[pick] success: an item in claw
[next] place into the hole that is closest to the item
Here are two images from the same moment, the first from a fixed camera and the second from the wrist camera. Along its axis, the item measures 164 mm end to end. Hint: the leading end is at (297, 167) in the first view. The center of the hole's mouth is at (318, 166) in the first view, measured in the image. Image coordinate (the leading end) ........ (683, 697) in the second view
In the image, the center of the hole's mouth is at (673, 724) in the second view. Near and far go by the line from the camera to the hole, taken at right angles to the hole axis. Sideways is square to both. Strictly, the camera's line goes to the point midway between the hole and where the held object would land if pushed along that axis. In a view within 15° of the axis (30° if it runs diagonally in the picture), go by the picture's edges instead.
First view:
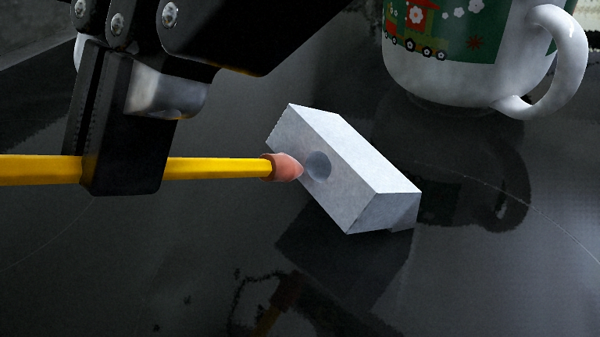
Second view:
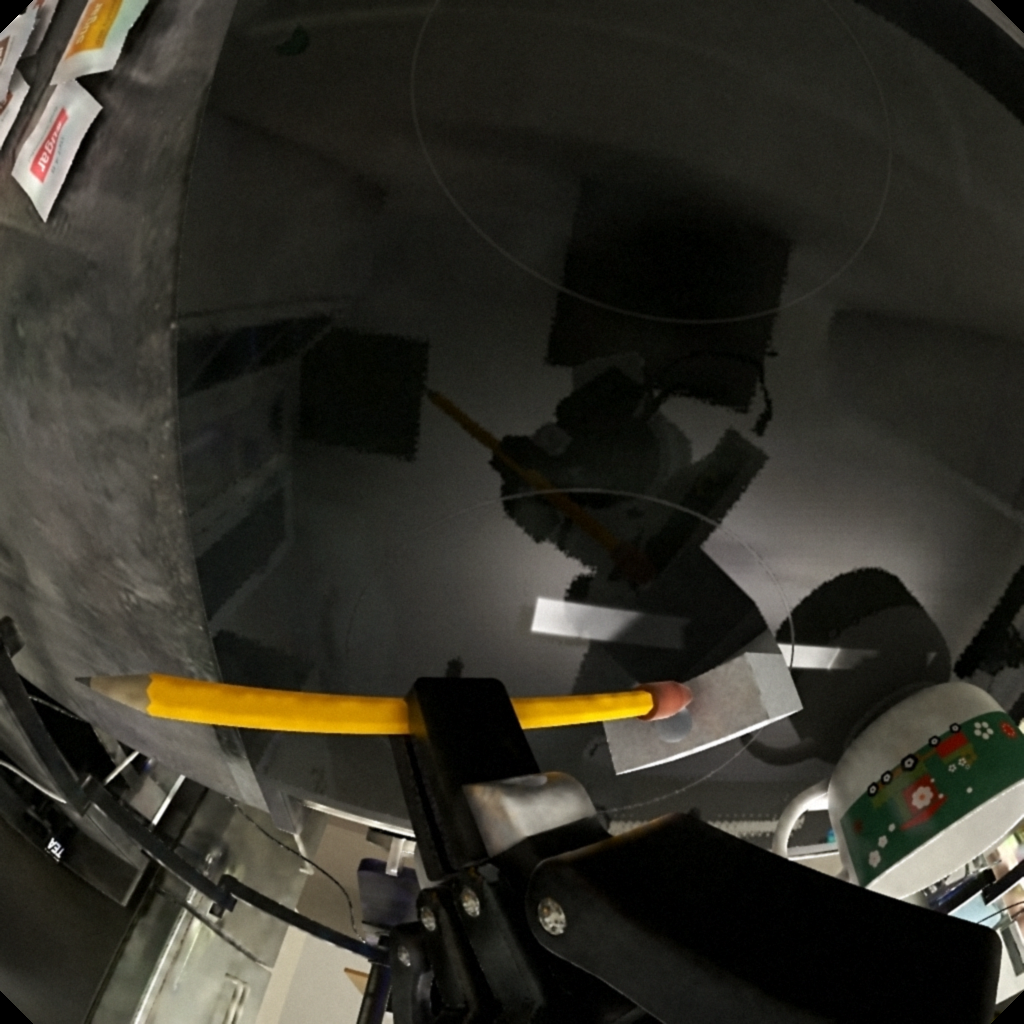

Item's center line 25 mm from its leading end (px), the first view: (261, 167)
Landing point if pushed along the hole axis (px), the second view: (685, 696)
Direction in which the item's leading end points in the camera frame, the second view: [0.80, 0.21, 0.57]

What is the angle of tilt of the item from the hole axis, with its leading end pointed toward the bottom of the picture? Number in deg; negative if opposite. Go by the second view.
-2

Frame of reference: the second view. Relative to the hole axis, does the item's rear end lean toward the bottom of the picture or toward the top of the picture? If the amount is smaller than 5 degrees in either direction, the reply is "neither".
neither
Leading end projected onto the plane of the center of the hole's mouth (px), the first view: (299, 167)

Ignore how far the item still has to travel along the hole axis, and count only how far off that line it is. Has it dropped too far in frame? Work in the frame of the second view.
No

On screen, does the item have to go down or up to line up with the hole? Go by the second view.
Down

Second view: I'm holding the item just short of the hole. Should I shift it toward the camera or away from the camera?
I should shift it away from the camera.

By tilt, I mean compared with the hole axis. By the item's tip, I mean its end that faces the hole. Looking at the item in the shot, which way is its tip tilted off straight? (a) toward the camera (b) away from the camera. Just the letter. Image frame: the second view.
a

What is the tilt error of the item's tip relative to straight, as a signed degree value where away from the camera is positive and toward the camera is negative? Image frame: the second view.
-4°
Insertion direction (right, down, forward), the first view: [0.64, 0.03, 0.77]
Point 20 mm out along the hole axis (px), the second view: (641, 729)

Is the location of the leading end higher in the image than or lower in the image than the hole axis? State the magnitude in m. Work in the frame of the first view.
0.0011 m lower
